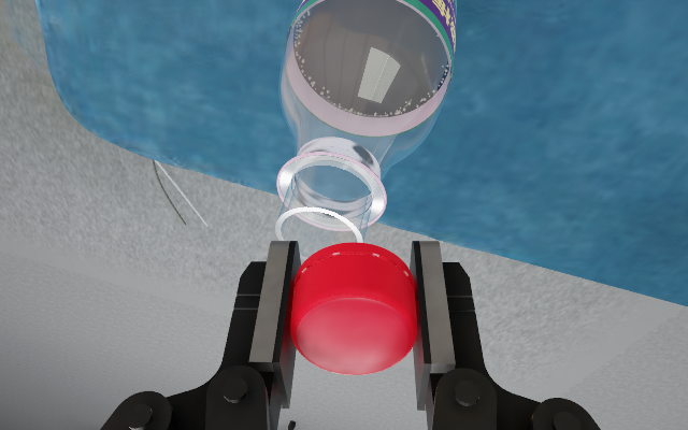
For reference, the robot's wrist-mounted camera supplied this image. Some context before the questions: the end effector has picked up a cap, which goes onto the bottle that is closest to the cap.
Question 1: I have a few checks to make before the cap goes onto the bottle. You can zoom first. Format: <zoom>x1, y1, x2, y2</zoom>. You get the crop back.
<zoom>230, 130, 530, 430</zoom>
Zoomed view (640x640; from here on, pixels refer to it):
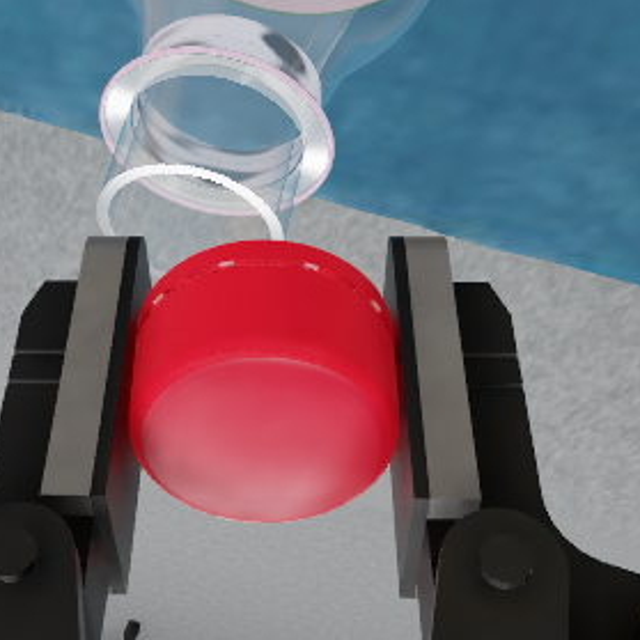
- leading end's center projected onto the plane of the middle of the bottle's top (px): (284, 244)
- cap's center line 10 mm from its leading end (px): (264, 398)
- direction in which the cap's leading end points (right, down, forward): [0.02, -0.60, 0.80]
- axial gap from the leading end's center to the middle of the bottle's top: 14 mm

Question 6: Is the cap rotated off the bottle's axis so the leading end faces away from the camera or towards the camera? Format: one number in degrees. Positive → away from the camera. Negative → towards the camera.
14

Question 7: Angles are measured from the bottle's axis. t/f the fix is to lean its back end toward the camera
false

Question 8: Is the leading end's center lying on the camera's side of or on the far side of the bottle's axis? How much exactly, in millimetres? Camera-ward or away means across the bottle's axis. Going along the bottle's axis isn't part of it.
2 mm to the camera's side

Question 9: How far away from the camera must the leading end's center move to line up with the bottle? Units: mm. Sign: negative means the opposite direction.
2

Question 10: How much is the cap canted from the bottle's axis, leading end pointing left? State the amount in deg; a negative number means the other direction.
7

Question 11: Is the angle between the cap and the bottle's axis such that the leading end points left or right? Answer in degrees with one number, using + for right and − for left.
-7
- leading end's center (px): (264, 336)
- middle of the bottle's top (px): (189, 229)
